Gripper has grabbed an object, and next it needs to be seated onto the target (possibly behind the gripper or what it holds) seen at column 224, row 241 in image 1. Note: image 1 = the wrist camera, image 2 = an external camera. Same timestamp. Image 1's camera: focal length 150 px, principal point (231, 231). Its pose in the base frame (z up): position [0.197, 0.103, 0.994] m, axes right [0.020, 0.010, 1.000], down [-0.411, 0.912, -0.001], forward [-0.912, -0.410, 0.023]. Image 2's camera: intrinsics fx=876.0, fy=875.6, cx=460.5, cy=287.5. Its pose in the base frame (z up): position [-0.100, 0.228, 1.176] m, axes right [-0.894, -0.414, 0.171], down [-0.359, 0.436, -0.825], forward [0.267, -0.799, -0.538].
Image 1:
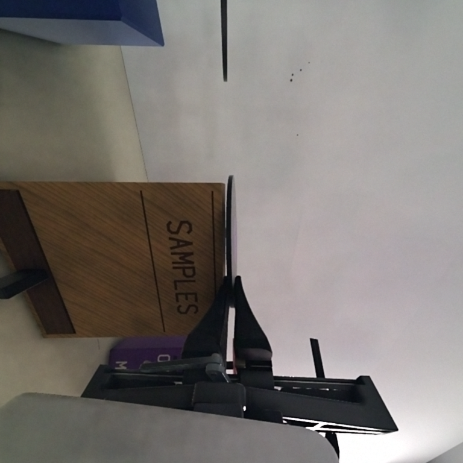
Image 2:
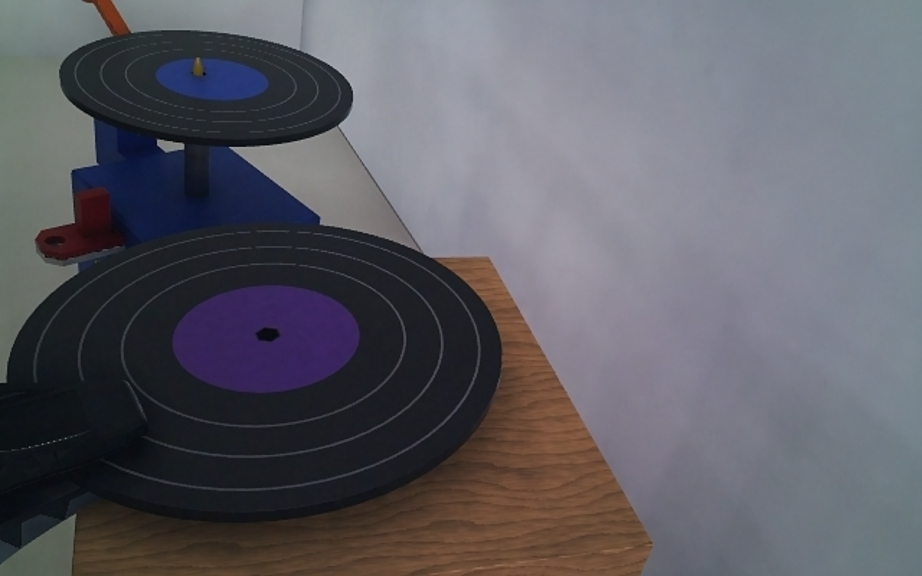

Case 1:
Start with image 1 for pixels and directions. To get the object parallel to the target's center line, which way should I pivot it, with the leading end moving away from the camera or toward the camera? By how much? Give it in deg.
5° toward
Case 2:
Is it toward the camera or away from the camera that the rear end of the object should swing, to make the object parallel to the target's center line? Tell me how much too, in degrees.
5° away
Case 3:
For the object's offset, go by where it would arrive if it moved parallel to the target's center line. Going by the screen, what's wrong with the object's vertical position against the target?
It's high
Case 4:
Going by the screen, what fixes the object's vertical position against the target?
Bring it lower
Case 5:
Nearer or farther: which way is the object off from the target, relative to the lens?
Nearer
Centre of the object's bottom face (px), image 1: (232, 239)
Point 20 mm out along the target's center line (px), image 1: (238, 241)
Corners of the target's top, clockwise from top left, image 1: (221, 182), (225, 183), (225, 263), (223, 336)
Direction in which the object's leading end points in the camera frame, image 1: [-1.00, 0.01, 0.06]
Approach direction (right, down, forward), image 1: [-1.00, 0.00, -0.02]
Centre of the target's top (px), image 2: (341, 385)
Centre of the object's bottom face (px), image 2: (268, 344)
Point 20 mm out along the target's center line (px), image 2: (347, 336)
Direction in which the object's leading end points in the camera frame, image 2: [-0.08, 0.84, 0.53]
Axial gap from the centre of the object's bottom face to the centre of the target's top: 9.7 mm
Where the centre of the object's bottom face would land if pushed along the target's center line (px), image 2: (266, 367)
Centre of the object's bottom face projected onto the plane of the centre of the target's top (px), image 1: (224, 239)
